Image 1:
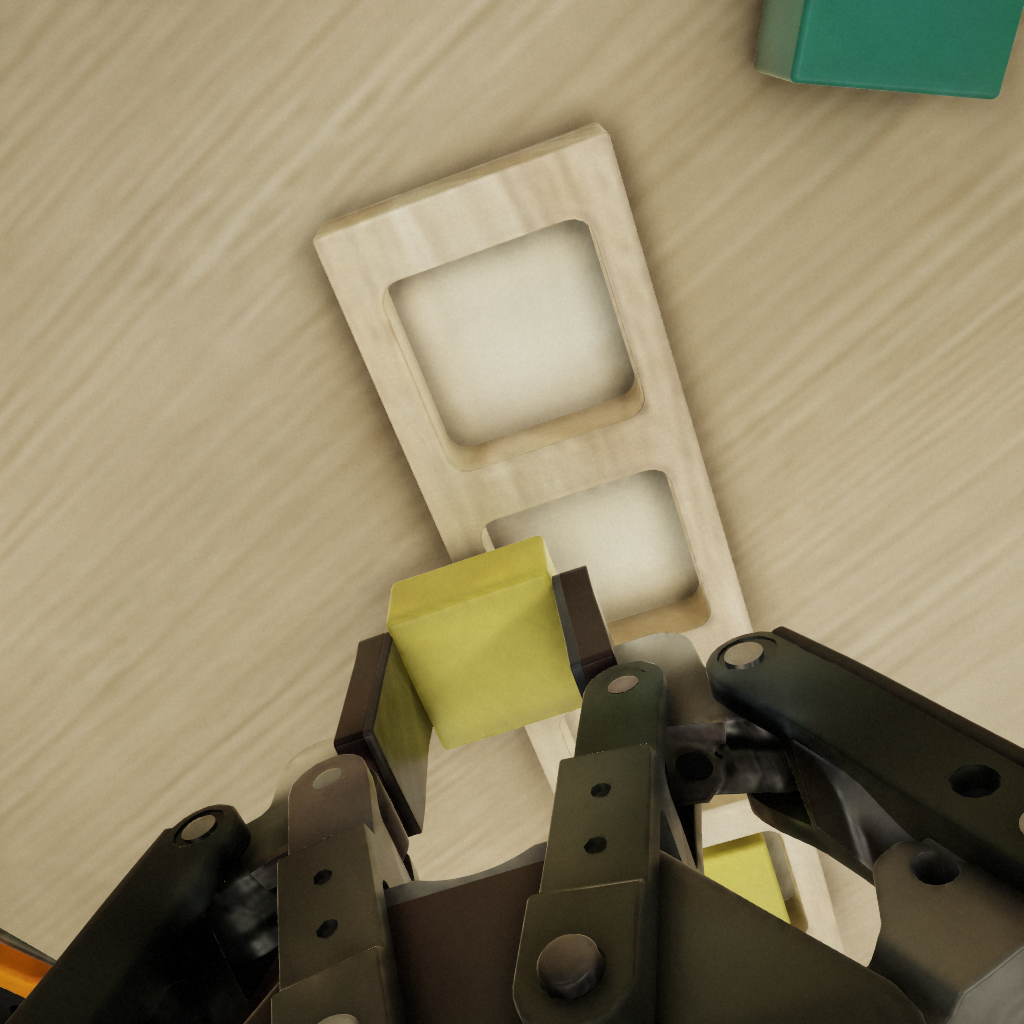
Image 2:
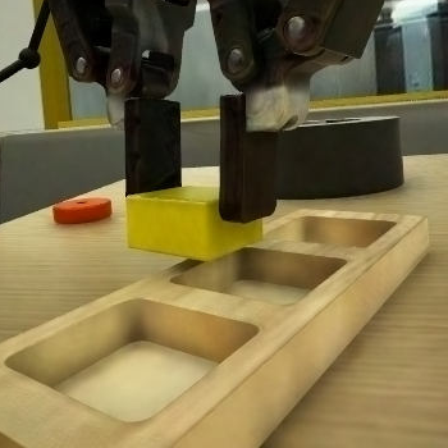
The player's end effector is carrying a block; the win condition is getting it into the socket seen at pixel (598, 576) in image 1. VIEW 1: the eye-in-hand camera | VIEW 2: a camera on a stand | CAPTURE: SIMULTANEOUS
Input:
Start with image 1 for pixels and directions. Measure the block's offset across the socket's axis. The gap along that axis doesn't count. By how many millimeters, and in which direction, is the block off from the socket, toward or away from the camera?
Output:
4 mm away from the camera
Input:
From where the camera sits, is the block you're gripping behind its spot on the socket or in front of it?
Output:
Behind
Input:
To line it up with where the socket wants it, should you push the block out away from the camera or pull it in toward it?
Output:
Pull in
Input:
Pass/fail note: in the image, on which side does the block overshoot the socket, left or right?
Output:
Left
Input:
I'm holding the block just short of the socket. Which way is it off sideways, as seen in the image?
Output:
Left.
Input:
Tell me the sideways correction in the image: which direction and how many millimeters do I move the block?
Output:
Right, 23 mm
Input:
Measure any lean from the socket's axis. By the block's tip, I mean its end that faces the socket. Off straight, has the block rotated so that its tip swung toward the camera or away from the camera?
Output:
Away from the camera
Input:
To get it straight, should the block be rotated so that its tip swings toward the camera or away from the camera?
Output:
Toward the camera
